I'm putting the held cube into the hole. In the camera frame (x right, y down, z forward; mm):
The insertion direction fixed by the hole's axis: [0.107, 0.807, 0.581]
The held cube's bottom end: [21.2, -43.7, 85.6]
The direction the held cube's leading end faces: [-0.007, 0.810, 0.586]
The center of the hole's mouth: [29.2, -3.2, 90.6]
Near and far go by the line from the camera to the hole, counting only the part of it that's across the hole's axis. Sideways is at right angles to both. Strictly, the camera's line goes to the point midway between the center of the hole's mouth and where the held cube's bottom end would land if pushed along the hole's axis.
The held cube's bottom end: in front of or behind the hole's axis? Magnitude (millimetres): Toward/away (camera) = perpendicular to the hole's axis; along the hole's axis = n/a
behind, 18.0 mm
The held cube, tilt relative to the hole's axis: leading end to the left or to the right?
left
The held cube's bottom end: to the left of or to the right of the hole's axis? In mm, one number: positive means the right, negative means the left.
-8.8
